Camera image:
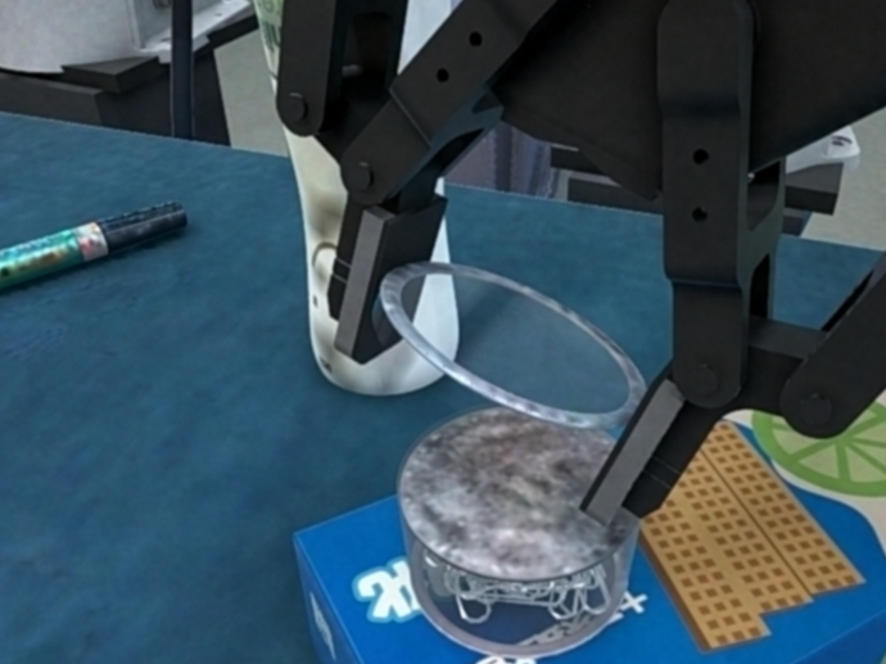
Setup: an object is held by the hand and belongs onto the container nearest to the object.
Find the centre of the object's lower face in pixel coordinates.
[507, 359]
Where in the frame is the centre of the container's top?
[521, 483]
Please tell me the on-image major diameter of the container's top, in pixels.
250 px
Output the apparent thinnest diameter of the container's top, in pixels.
178 px
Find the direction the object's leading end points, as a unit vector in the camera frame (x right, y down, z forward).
[-0.41, 0.82, 0.40]
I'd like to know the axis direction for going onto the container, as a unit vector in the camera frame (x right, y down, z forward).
[-0.02, 0.81, 0.59]
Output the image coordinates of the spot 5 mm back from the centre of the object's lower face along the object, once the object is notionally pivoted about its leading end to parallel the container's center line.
[507, 340]
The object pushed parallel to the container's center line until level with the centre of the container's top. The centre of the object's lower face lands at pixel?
[505, 480]
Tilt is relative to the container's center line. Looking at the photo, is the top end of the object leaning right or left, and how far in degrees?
Right, 23°
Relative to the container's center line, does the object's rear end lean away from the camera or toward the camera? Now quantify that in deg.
Away, 10 degrees
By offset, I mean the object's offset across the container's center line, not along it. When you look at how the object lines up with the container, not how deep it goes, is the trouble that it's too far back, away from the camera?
Yes
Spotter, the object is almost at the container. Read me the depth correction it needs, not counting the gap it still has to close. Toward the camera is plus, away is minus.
+1 mm
